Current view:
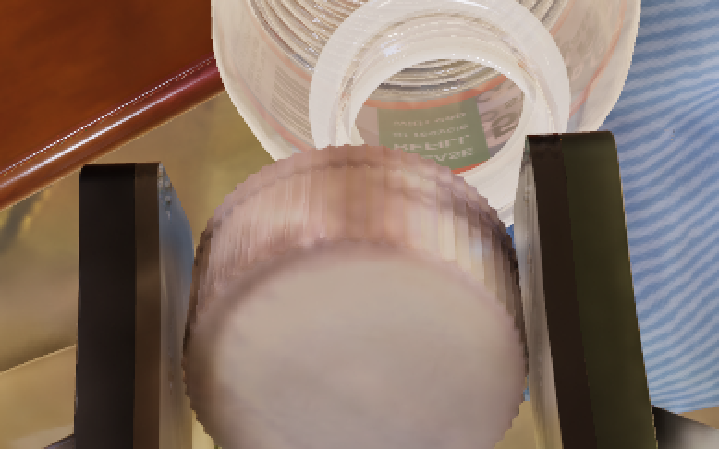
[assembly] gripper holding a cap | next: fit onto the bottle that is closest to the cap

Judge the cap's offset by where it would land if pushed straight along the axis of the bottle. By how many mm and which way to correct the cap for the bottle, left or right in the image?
10.5 mm right
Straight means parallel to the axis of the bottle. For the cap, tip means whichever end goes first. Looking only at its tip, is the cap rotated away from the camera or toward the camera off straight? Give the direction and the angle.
Toward the camera, 8°
